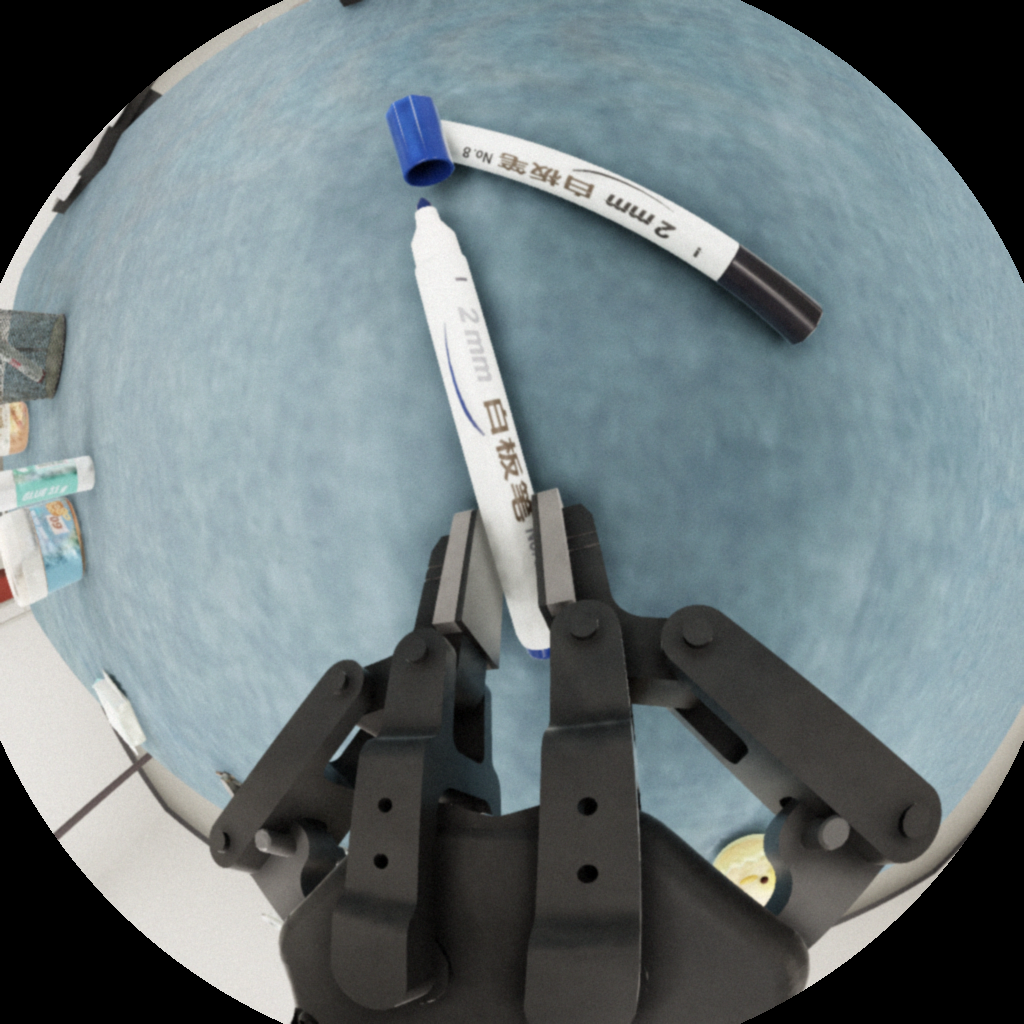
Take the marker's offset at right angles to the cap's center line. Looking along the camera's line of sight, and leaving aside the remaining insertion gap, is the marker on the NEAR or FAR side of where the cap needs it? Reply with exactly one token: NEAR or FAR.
FAR

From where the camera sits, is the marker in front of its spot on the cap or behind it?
behind

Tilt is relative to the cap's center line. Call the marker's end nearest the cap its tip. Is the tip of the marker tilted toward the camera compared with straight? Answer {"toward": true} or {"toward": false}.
{"toward": false}

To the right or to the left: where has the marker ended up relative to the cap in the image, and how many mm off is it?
To the left, 4 mm
